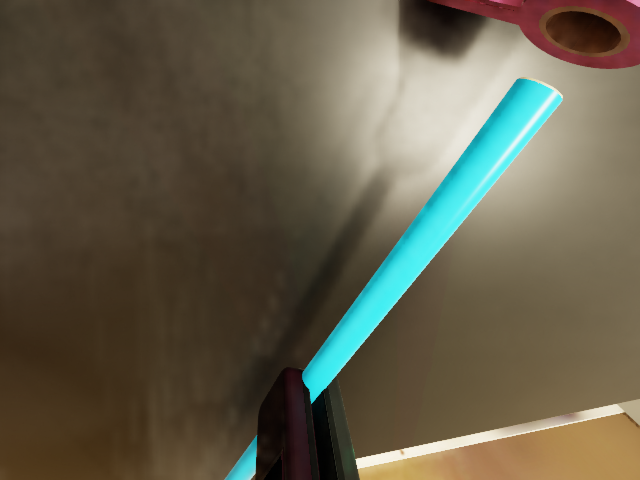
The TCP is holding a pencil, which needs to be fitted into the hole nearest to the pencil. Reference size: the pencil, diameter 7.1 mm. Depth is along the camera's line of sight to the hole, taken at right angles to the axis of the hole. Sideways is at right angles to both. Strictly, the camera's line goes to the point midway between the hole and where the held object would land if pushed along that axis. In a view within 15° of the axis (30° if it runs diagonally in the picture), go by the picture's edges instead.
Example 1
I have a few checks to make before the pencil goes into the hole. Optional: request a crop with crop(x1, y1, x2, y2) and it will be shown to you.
crop(280, 0, 640, 360)
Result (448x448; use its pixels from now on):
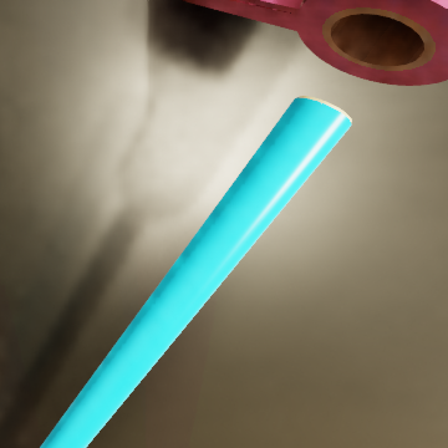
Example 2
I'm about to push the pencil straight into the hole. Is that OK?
Not yet. Tilt the pencil's back end 4 deg towards the camera, pivoting on its leading end. Move the pencil 1.9 mm away from the camera. Then push it straight in.
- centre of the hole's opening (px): (374, 41)
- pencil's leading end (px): (323, 109)
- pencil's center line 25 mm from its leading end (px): (194, 276)
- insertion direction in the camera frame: [0.46, -0.81, -0.37]
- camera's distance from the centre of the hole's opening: 6.4 cm
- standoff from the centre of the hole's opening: 8.6 mm
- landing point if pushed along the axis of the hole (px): (380, 33)
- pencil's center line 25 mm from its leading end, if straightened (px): (197, 279)
